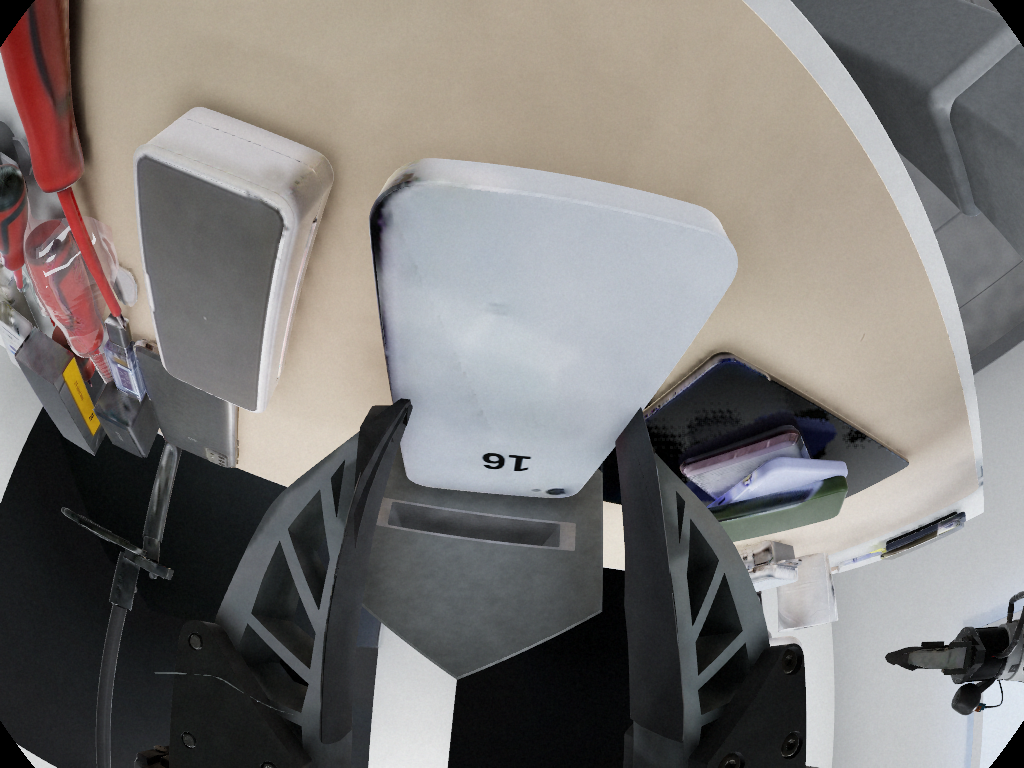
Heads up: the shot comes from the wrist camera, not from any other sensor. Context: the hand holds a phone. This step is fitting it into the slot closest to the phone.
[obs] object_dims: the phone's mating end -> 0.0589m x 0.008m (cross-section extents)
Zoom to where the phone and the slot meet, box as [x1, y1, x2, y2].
[190, 80, 690, 580]
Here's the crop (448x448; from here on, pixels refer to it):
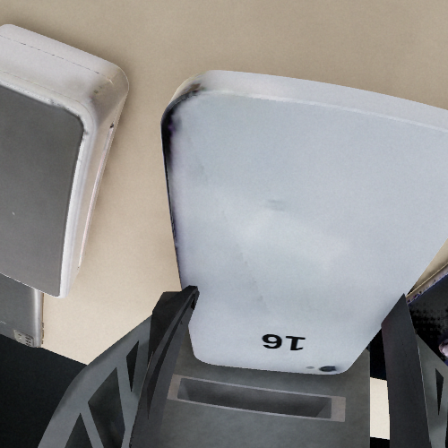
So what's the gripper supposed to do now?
Turn the phone 3° clockwise, as seen from its tail end. Move the phone 2.6 mm left and 16.1 mm to the near side. Then push it straight in.
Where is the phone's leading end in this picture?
[270, 361]
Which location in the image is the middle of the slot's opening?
[255, 399]
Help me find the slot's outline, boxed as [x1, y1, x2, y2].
[176, 377, 331, 418]
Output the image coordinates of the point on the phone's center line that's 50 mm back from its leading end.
[288, 297]
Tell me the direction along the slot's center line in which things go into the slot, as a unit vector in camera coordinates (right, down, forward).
[-0.13, 0.57, 0.81]
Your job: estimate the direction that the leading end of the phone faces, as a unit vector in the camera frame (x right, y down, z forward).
[-0.14, 0.56, 0.81]
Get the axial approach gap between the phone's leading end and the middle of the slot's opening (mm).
2.4 mm
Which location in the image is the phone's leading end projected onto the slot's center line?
[255, 398]
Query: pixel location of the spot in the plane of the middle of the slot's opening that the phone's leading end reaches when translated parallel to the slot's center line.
[269, 363]
